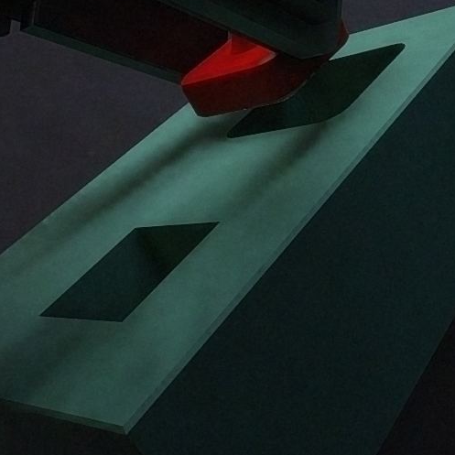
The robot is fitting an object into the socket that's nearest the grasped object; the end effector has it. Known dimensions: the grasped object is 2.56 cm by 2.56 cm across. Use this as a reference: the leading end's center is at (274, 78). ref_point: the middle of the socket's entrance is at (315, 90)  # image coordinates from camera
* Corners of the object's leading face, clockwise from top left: (191, 122), (263, 59), (358, 34), (288, 103)
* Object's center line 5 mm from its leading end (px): (262, 55)
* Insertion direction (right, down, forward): [0.41, 0.79, 0.46]
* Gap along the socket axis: 4.6 mm
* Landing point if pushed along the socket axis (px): (285, 99)

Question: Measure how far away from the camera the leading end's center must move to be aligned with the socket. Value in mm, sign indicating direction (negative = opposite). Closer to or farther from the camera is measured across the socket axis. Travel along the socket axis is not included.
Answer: -3.6

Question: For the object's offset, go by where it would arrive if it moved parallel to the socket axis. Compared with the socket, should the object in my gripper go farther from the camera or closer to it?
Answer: It should go closer to the camera.

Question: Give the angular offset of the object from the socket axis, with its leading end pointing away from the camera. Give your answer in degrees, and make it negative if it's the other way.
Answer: 1

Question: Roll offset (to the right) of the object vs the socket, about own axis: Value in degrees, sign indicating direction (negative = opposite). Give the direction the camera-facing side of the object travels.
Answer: 0
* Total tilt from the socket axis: 1°
